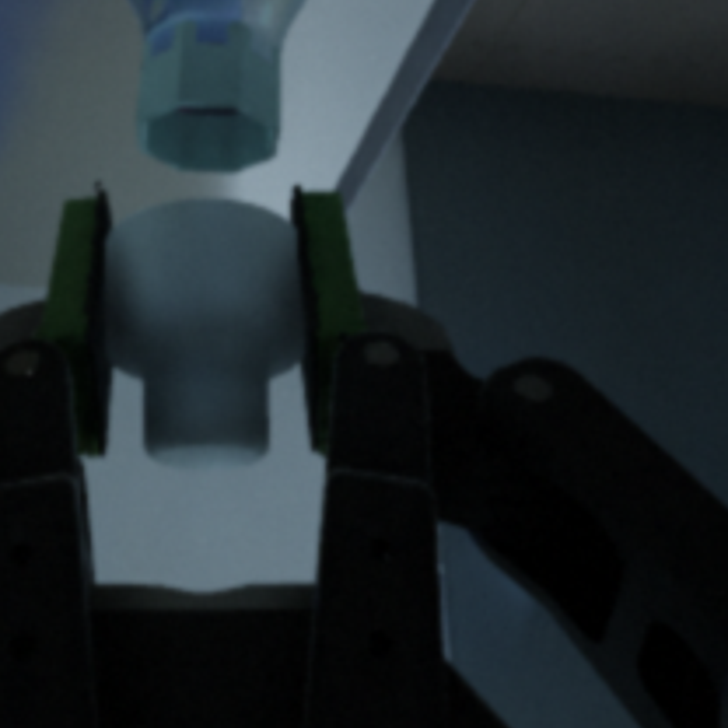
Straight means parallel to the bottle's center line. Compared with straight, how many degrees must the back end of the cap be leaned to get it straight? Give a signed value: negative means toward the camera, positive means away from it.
+3.4°

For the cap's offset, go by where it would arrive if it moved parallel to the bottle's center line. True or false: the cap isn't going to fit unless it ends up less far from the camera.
False

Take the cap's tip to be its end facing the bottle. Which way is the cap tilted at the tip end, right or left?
Left

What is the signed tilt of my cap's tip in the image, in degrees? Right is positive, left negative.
-3.4°

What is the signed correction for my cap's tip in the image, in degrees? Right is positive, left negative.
3.4°
